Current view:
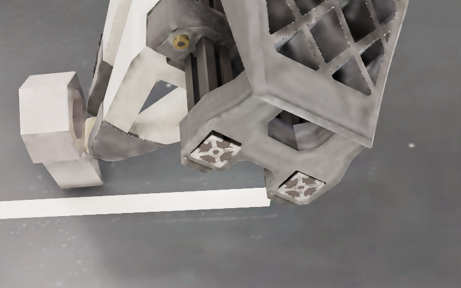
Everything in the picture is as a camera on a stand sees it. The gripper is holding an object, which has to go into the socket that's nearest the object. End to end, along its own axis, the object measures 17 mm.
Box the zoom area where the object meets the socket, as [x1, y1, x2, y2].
[0, 80, 180, 260]
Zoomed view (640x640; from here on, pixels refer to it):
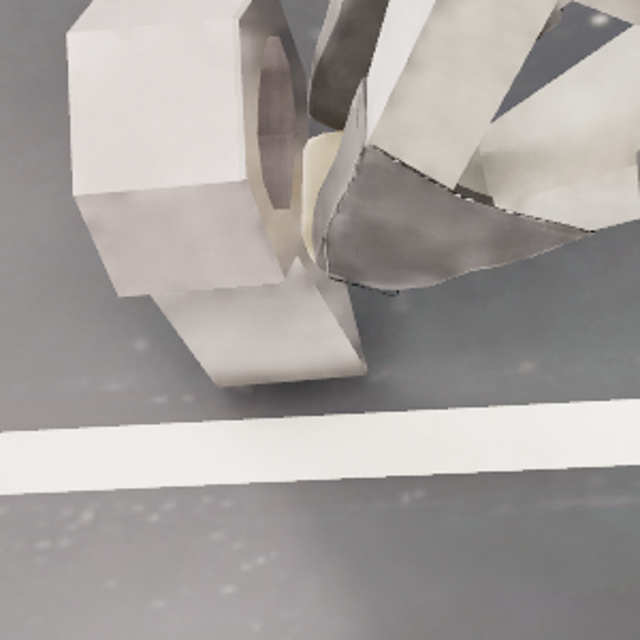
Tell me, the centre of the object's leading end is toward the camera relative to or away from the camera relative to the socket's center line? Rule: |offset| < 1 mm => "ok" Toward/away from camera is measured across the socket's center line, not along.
Away
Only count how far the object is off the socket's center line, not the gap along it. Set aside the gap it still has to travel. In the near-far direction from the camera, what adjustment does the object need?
Move it nearer the camera.
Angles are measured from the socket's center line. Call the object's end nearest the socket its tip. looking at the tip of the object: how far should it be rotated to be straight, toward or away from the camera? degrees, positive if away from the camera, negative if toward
+3°
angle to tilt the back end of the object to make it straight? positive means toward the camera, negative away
+3°
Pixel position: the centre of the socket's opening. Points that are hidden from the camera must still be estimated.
(277, 125)
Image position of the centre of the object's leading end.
(306, 202)
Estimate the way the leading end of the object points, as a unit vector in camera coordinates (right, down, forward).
[-0.99, 0.13, 0.03]
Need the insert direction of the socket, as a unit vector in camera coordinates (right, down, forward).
[-0.99, 0.09, 0.08]
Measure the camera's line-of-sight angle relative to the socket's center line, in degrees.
77°
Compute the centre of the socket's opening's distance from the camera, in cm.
36.1 cm
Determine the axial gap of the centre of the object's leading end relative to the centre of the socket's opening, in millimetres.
2 mm
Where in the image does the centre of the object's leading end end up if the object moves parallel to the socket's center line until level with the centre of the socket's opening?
(291, 203)
